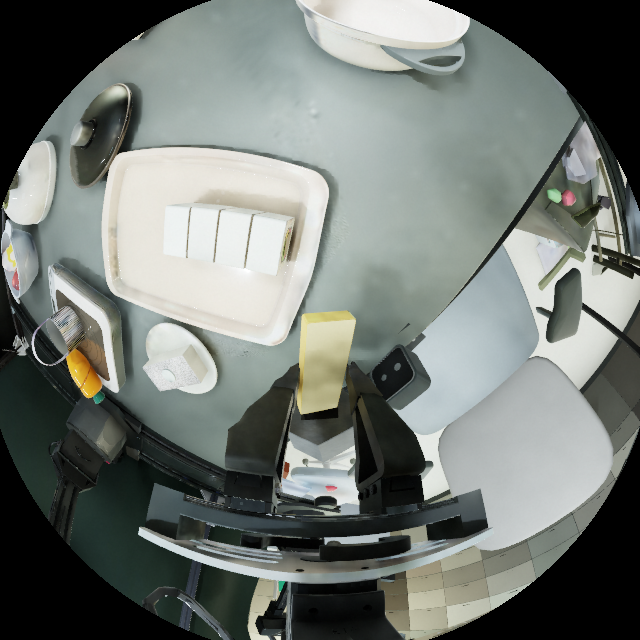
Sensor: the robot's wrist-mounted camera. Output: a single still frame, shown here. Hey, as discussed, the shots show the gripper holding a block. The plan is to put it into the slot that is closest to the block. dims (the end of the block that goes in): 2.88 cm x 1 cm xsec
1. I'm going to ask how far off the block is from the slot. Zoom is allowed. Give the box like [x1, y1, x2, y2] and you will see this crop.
[220, 290, 380, 450]
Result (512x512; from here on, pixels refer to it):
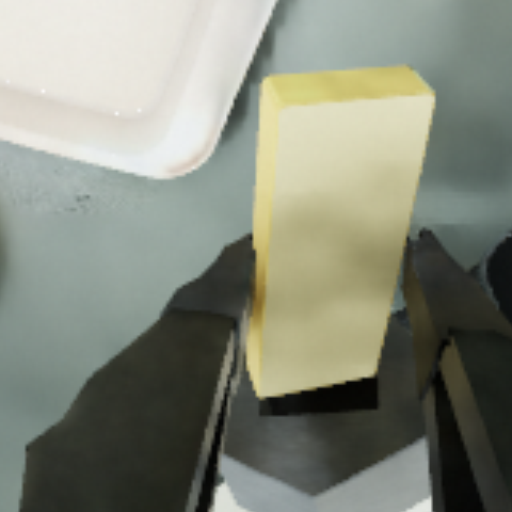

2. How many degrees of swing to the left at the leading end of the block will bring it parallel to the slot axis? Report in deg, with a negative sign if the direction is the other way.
-14

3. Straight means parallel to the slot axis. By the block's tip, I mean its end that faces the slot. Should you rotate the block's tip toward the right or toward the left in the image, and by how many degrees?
Toward the right, 14°

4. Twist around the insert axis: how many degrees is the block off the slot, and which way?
20°, counterclockwise

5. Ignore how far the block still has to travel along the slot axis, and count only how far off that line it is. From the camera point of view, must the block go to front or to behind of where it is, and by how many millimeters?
To behind, 2.6 mm

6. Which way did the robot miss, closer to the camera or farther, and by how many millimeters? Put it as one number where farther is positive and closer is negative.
-2.6 mm

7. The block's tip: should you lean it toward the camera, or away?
toward

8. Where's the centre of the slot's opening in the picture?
[318, 396]

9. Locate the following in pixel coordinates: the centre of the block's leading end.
[311, 372]

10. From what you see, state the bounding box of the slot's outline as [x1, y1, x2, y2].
[258, 375, 378, 416]

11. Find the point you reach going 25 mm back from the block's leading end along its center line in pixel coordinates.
[321, 299]

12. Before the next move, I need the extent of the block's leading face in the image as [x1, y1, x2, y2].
[246, 345, 375, 399]

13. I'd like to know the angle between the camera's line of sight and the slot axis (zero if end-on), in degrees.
39°

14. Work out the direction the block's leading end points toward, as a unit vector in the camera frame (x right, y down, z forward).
[-0.09, 0.86, 0.50]

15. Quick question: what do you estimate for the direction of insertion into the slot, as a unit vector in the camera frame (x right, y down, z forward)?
[0.16, 0.87, 0.47]

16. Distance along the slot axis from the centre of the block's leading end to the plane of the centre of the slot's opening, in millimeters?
12.9 mm

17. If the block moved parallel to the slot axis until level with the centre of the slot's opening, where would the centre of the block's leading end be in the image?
[319, 404]

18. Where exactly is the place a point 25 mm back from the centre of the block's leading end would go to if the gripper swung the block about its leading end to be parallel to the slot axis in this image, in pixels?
[291, 297]

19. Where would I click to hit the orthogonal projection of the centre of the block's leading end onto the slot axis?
[310, 363]
